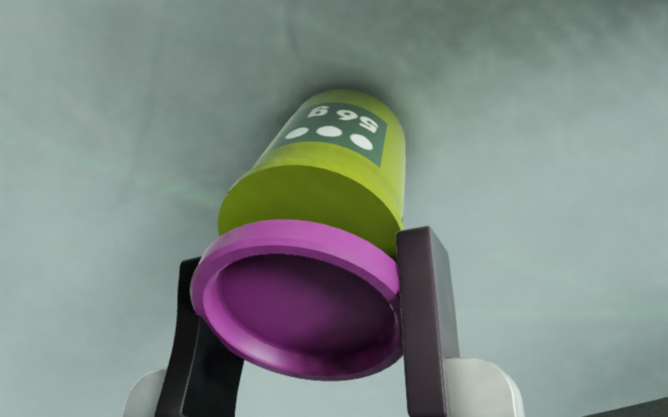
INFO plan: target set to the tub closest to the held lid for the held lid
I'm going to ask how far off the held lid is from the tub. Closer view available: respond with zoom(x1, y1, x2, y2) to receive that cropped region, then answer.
zoom(90, 17, 490, 417)
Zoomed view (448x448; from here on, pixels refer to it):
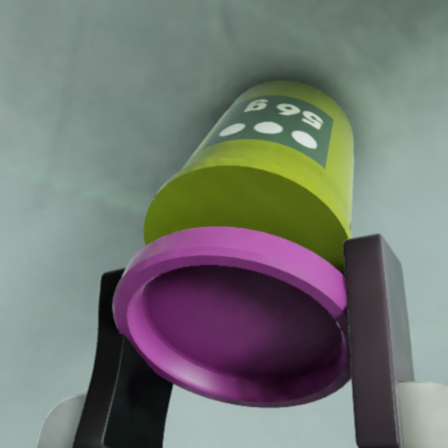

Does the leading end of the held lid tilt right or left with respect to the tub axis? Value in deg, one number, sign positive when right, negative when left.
-2

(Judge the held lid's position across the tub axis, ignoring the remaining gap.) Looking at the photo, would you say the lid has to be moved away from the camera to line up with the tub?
No

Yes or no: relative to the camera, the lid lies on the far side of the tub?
Yes

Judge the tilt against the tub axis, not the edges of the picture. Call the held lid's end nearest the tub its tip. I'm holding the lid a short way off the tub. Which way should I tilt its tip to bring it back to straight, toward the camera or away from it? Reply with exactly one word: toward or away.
away

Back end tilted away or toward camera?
away
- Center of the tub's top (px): [245, 255]
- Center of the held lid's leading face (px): [242, 315]
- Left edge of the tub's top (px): [142, 224]
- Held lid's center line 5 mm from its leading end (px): [237, 335]
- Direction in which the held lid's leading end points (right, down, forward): [0.16, -0.67, 0.73]
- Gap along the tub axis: 14.5 mm
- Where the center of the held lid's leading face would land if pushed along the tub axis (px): [256, 267]
